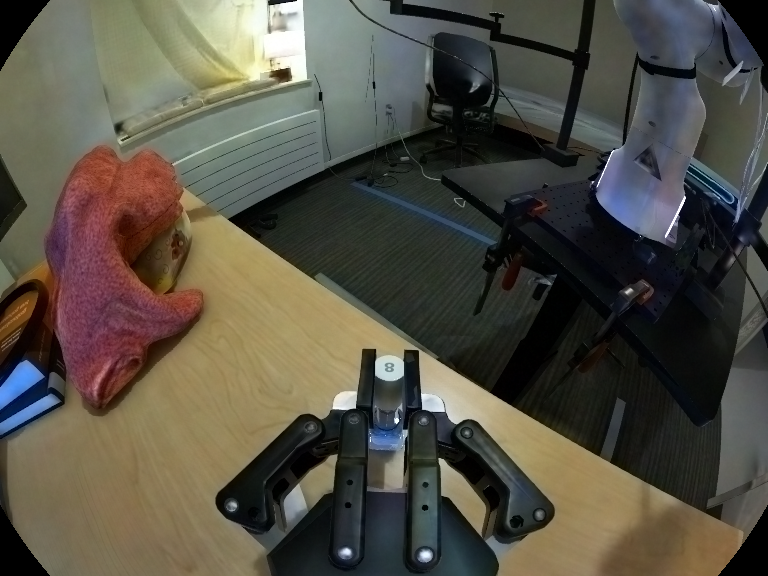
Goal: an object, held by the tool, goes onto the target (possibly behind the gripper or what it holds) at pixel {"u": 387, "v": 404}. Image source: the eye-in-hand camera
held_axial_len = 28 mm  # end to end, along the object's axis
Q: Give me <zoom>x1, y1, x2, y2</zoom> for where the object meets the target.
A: <zoom>330, 340, 430, 440</zoom>
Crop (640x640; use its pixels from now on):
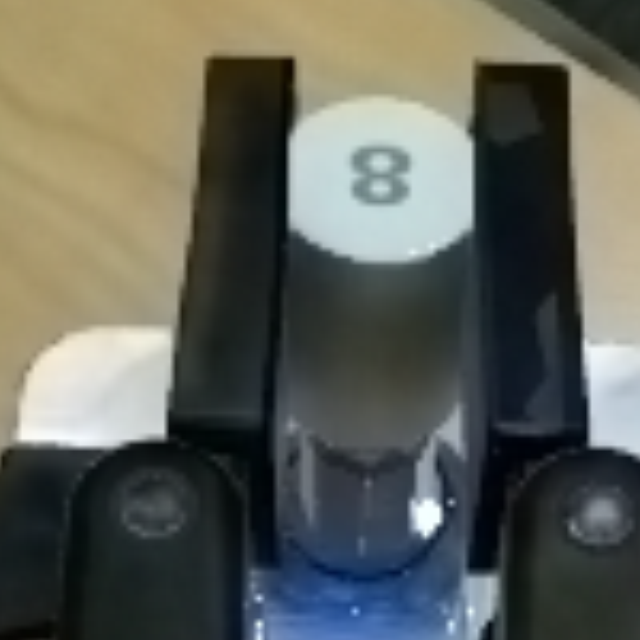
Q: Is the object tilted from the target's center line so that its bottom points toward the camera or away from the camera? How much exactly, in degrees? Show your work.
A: Bottom at [368, 367]
20 mm back along its center line: [377, 232]
If it were straight, that would be at [374, 267]
The difference has a component of 36.4 px away from the camera
At about 10.94 px/mm, that's 36.4 / 10.94 = 3.3 mm
Its top leans asin(3.3 / 20) = 9° that way, so its bottom points toward the camera
So: Toward, 9 deg
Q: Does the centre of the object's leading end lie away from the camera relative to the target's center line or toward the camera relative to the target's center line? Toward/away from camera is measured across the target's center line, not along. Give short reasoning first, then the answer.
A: Bottom at [368, 367], target at [369, 414]
Gap along the axis ≈ 17.4 mm
Pushed straight on, it lands at [364, 439]
Its miss has a component of 25.3 px toward the camera
Scale that way ≈ 9.4 px/mm
Offset = 25.3 / 9.4 = 2.7 mm
So: Toward
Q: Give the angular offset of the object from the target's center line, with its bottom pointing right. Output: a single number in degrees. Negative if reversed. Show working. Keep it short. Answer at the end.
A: Bottom at [368, 367]
20 mm back along its center line: [377, 232]
If it were straight, that would be at [374, 267]
The difference has a component of 1.3 px right
At about 12.49 px/mm, that's 1.3 / 12.49 = 0.1 mm
Its top leans asin(0.1 / 20) = 0° that way
So: 0
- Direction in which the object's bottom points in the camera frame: [-0.03, 0.81, 0.59]
